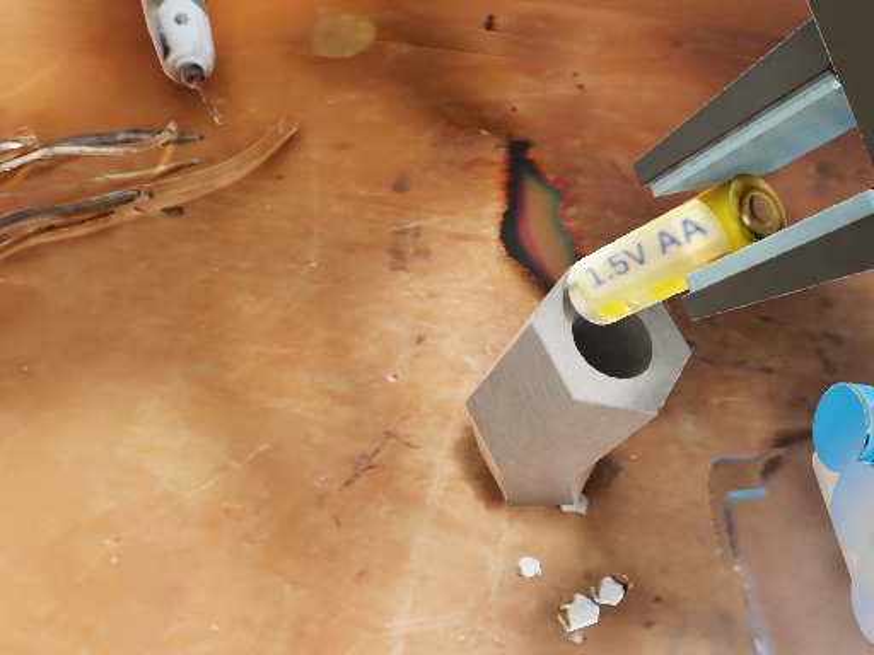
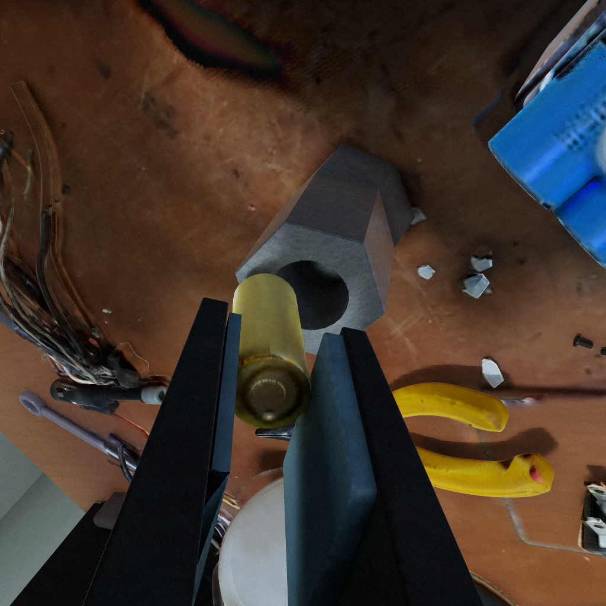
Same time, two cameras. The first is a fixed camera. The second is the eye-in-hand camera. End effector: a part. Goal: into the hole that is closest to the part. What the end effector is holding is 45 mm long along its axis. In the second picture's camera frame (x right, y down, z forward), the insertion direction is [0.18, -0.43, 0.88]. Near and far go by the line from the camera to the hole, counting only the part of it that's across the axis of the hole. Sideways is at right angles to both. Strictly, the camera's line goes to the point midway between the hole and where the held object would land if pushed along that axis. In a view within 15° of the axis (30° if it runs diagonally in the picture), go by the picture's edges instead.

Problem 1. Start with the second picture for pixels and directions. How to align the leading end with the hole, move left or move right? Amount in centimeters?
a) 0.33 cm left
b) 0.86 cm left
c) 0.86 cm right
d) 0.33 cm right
c

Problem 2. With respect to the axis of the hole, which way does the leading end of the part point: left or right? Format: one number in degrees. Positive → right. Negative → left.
-11

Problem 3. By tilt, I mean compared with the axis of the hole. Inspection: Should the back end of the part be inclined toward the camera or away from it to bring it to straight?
The back end should be inclined 11° away from the camera.
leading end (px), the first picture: (594, 292)
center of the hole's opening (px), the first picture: (614, 337)
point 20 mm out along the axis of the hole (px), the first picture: (660, 291)
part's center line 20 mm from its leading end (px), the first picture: (660, 259)
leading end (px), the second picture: (264, 298)
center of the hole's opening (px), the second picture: (308, 294)
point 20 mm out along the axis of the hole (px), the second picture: (291, 334)
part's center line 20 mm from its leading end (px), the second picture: (266, 333)
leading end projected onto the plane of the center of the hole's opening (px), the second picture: (269, 290)
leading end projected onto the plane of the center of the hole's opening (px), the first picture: (585, 302)

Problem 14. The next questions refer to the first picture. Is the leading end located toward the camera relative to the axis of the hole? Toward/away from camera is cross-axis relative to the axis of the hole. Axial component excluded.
no

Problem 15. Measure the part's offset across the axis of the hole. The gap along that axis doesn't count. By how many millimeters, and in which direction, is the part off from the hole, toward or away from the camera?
1.6 mm away from the camera
